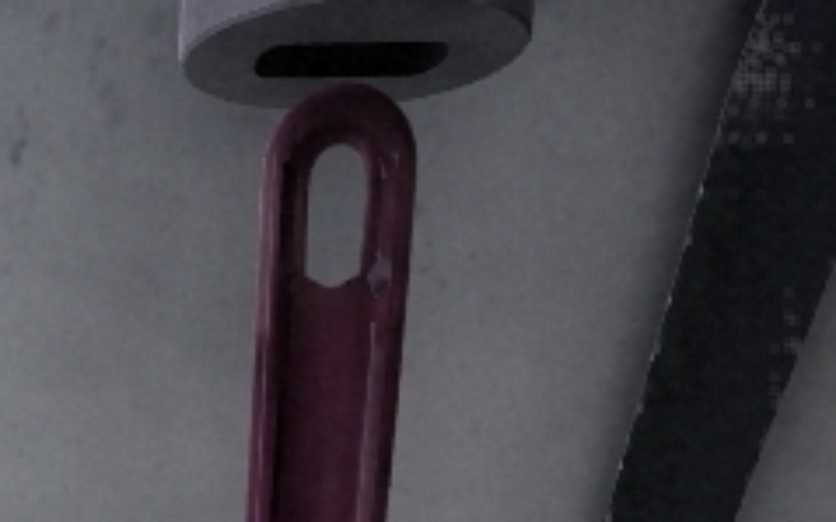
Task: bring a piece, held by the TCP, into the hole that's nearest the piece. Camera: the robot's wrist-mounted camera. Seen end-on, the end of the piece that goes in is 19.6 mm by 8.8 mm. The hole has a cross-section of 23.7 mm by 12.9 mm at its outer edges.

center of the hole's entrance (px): (349, 60)
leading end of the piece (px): (344, 85)
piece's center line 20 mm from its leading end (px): (334, 249)
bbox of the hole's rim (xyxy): [253, 41, 448, 78]
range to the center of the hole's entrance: 17.3 cm
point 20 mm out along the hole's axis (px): (341, 228)
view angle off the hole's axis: 73 deg
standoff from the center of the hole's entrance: 2.3 mm
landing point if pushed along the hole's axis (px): (344, 65)
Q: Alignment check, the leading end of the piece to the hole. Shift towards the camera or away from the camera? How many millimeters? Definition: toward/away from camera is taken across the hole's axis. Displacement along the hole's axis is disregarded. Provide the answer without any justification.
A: 1.6 mm towards
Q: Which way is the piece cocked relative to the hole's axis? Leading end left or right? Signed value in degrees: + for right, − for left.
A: 1
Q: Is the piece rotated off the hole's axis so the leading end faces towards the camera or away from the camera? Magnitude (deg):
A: 1 deg away
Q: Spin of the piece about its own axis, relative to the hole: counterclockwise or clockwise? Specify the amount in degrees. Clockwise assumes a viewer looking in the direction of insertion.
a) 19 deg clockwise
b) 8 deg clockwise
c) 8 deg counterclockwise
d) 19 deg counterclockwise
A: c
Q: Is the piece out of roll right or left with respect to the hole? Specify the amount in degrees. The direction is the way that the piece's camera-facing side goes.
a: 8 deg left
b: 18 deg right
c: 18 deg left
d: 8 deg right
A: a
